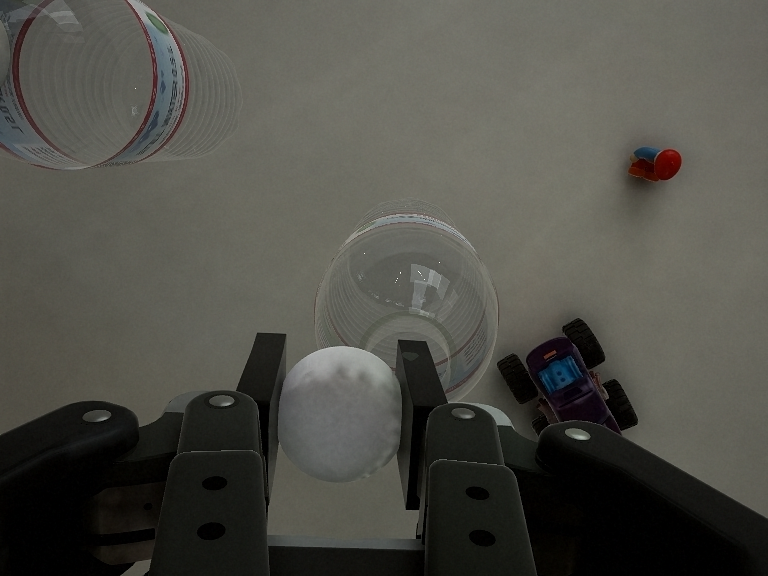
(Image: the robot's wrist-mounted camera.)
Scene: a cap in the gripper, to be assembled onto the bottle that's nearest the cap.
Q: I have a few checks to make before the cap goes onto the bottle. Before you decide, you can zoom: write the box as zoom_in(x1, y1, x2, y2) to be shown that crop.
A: zoom_in(140, 226, 490, 576)
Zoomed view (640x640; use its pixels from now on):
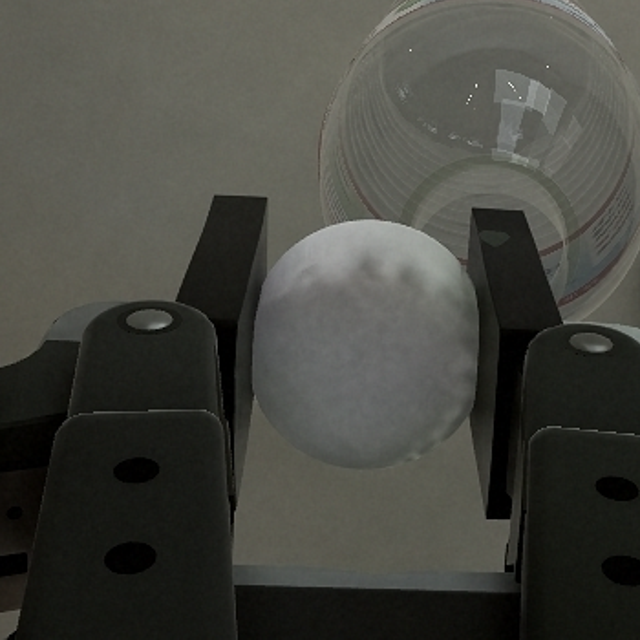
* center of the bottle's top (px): [489, 268]
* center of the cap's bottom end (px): [368, 327]
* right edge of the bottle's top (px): [568, 275]
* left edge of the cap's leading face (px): [253, 321]
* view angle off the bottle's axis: 20°
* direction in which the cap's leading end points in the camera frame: [-0.06, -0.22, 0.97]
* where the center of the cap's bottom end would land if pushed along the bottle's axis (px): [380, 267]
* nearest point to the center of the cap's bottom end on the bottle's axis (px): [491, 329]
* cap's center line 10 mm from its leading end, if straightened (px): [360, 361]
